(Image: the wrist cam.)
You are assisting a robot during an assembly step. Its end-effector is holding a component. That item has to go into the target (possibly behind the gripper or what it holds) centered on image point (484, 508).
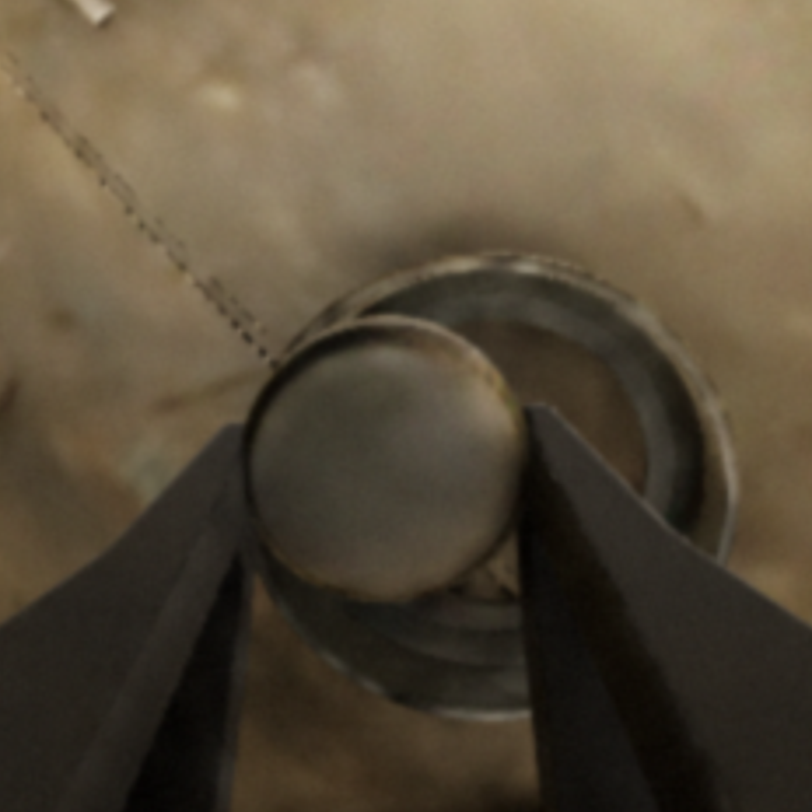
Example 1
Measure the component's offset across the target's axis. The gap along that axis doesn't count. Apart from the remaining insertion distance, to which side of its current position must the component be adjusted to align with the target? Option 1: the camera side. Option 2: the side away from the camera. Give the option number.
2
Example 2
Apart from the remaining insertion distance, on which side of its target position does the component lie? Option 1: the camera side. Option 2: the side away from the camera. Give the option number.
1
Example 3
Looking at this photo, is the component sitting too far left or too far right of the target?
It's sitting too far left.
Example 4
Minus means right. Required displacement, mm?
-13.7 mm
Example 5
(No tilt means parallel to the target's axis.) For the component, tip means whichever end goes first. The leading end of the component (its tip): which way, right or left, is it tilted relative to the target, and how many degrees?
Left, 9°
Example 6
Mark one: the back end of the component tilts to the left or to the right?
right
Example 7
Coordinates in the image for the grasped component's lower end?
(386, 447)
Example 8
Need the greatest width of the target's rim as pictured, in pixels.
473
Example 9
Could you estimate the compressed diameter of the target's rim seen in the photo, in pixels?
437
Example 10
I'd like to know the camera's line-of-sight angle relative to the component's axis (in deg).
15
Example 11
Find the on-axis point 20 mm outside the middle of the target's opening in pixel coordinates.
(470, 573)
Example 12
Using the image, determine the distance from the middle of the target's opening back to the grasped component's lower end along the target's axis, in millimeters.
4.9
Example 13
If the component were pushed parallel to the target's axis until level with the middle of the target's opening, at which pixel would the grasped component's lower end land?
(392, 436)
